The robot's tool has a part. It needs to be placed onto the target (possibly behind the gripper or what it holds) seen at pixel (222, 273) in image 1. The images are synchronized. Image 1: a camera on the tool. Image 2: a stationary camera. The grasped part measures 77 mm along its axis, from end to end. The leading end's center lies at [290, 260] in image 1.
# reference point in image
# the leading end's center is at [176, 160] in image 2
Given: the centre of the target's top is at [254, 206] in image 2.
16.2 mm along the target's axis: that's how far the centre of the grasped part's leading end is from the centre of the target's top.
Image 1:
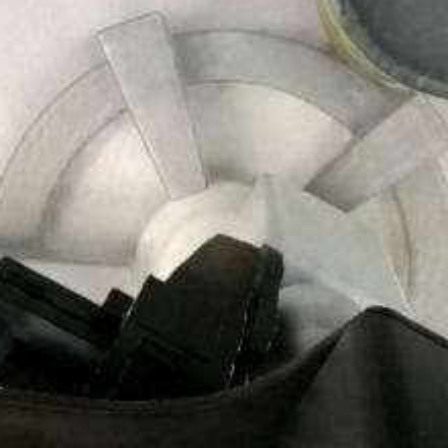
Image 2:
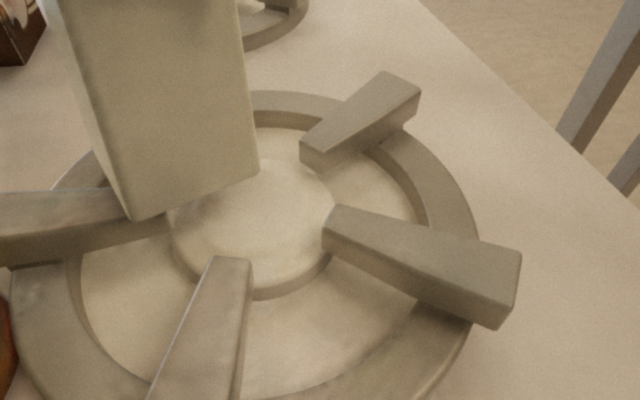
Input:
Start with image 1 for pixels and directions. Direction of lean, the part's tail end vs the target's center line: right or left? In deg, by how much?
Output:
2° right
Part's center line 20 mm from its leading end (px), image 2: [159, 92]
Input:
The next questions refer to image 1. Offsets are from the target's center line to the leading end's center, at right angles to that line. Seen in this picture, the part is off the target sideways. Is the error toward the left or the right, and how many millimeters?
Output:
Toward the right, 18 mm
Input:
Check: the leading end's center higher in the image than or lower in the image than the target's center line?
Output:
Higher
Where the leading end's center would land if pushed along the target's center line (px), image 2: [188, 201]
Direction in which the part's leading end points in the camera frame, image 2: [-0.03, 0.72, 0.69]
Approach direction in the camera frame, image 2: [-0.03, 0.66, 0.75]
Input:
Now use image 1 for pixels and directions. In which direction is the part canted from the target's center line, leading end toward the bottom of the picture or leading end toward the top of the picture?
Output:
Up
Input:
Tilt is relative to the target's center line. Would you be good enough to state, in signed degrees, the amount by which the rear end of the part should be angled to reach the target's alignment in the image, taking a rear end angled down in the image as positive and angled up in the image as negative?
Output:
-4°
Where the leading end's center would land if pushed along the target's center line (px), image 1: [289, 246]
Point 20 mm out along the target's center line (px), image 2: [247, 155]
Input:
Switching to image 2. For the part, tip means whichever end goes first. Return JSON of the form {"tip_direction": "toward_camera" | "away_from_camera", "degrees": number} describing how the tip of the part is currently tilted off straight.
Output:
{"tip_direction": "toward_camera", "degrees": 4}
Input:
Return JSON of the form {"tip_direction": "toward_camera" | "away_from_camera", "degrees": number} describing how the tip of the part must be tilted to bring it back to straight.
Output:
{"tip_direction": "away_from_camera", "degrees": 4}
